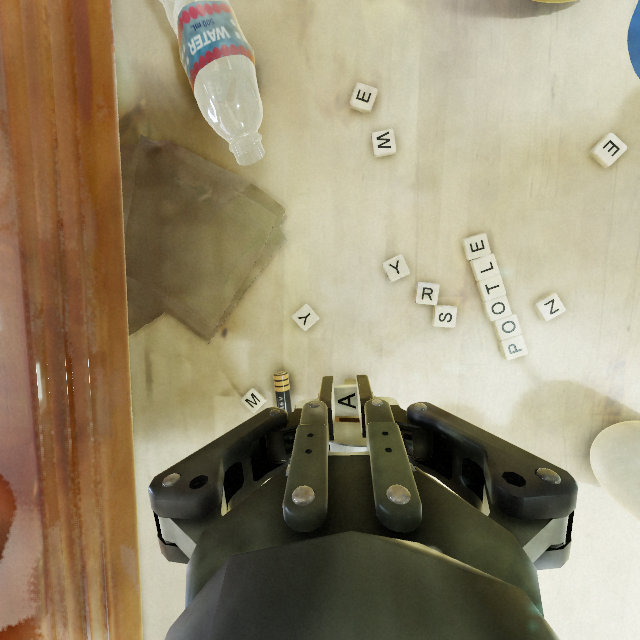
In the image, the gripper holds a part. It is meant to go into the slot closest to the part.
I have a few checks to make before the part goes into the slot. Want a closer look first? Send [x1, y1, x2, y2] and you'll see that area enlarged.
[290, 350, 390, 450]
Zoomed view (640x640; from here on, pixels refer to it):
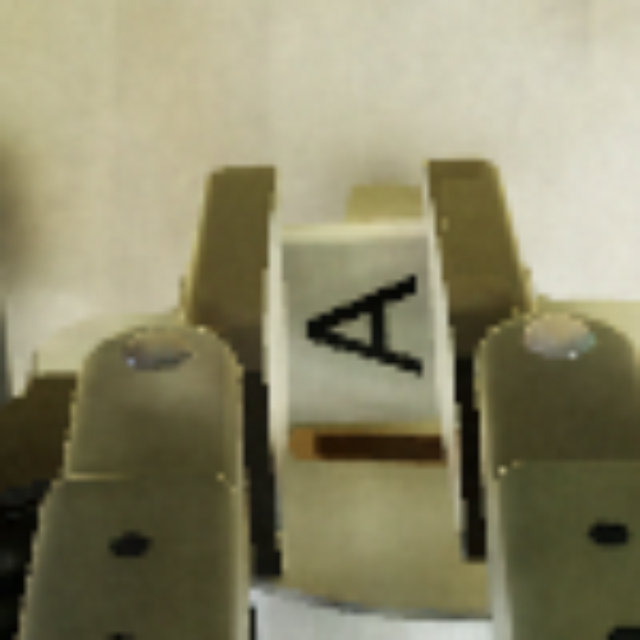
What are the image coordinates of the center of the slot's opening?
(415, 448)
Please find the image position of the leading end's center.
(363, 415)
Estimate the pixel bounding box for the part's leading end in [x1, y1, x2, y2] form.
[267, 402, 461, 428]
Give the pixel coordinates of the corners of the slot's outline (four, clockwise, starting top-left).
(314, 432), (514, 439), (520, 465), (314, 457)
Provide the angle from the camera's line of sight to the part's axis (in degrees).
65°
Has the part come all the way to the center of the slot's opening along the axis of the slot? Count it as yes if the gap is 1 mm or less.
no
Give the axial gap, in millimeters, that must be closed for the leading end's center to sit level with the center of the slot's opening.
3.4 mm
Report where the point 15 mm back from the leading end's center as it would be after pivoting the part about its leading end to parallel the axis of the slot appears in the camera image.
(363, 268)
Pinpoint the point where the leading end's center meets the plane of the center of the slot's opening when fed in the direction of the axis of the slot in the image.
(362, 448)
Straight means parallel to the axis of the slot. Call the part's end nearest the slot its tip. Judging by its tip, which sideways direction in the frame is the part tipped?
Right
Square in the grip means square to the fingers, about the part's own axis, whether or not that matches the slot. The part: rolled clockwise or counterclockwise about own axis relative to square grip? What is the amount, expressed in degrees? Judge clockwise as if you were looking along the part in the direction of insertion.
counterclockwise, 1°
